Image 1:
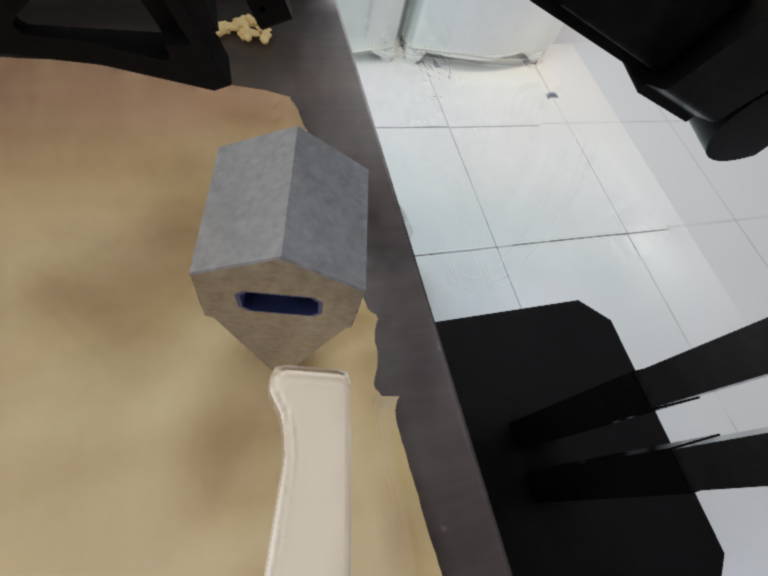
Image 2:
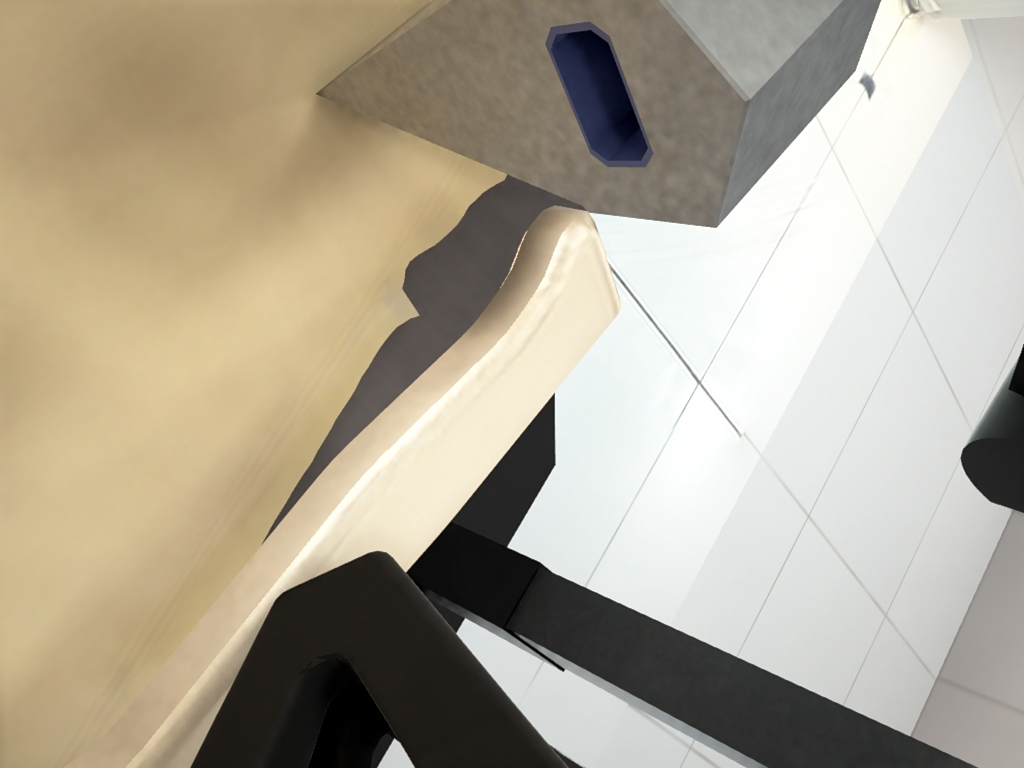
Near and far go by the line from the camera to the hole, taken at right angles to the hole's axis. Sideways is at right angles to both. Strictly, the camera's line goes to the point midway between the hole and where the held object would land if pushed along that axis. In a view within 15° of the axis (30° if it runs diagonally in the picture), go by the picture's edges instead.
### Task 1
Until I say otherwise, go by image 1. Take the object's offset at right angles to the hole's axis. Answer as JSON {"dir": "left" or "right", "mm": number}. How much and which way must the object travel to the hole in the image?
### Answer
{"dir": "left", "mm": 10.3}

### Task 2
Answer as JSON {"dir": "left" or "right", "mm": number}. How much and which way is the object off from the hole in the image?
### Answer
{"dir": "right", "mm": 10.3}

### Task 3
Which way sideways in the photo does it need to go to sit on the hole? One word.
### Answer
left

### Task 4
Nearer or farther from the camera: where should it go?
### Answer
farther

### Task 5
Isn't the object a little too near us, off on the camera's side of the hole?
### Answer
Yes

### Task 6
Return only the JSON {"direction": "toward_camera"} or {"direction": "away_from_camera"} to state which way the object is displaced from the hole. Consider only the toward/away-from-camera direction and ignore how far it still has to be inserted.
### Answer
{"direction": "toward_camera"}
